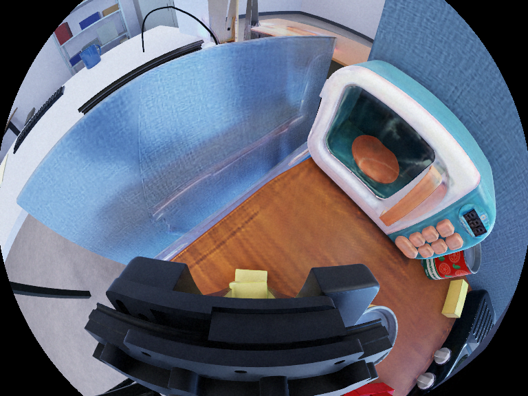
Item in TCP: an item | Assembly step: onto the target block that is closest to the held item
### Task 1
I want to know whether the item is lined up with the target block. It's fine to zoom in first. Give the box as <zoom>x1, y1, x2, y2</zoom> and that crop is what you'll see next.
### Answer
<zoom>180, 250, 280, 350</zoom>
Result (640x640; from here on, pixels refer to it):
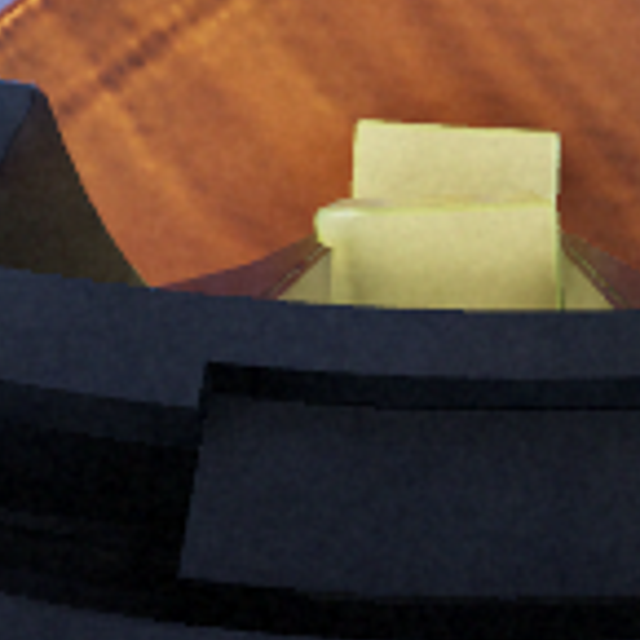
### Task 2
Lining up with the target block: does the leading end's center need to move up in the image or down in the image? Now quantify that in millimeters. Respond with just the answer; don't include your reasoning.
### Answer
up, 11.1 mm
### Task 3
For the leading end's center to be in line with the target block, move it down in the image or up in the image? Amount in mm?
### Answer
up, 11.1 mm
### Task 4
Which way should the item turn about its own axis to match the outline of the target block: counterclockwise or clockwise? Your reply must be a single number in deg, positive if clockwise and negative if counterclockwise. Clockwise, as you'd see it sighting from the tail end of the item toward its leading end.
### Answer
7
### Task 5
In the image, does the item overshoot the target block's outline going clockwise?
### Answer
No.
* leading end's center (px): (446,298)
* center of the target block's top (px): (452,223)
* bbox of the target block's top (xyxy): [343, 118, 560, 324]
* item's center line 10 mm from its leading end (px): (446,307)
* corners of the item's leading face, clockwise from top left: (338,198), (539,187), (556,392), (353,404)
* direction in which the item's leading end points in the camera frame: [-0.07, 0.39, 0.92]
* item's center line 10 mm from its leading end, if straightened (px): (444,307)
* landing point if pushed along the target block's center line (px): (446,297)
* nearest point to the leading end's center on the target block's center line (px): (452,224)
